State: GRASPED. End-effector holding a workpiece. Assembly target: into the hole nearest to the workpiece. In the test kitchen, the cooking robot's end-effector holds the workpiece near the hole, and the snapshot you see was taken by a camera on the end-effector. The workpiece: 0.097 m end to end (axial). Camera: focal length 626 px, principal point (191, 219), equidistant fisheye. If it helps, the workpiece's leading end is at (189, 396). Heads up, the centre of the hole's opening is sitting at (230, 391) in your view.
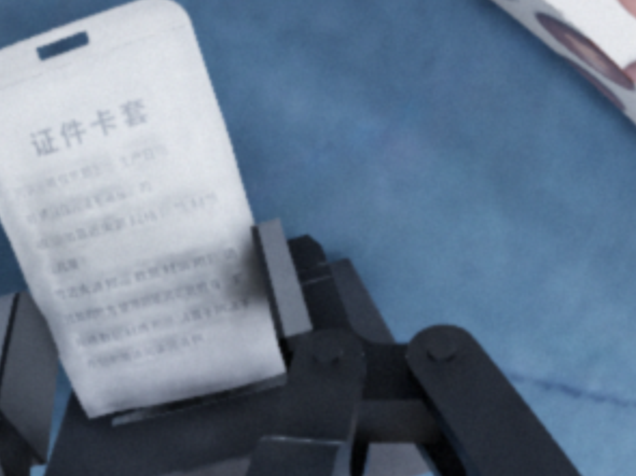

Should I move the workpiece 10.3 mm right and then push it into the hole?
Yes. It's already straight, so go ahead.
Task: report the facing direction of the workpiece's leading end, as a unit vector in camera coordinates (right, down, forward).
[0.31, 0.91, 0.28]
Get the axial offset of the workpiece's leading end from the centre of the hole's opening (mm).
2.9 mm
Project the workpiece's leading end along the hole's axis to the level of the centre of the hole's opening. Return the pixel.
(193, 405)
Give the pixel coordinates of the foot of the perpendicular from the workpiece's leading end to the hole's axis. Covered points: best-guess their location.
(226, 383)
